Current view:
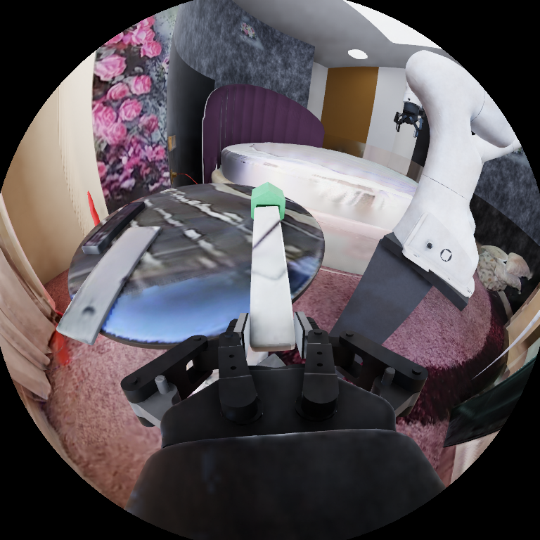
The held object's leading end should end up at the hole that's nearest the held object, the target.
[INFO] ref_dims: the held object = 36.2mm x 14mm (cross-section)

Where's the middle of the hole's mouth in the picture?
(267, 209)
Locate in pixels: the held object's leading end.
(266, 209)
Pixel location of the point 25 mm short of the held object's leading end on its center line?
(266, 218)
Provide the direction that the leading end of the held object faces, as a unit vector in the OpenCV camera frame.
[-0.04, -0.73, 0.68]
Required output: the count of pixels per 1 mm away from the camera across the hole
0.6
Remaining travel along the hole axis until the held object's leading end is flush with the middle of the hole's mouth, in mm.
Hard to tell from this far: roughly 0 to 11 mm. A closer look would settle it.
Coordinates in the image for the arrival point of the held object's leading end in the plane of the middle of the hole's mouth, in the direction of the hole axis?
(266, 209)
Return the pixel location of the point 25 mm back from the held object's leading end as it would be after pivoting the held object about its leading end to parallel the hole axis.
(266, 216)
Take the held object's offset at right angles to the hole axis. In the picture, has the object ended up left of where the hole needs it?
Yes
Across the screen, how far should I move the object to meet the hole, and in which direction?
2 mm to the right
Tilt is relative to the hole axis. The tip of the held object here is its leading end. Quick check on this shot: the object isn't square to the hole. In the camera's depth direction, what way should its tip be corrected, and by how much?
Away from the camera, 5°
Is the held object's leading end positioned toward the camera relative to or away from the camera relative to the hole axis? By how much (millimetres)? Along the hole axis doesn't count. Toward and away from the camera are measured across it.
0 mm
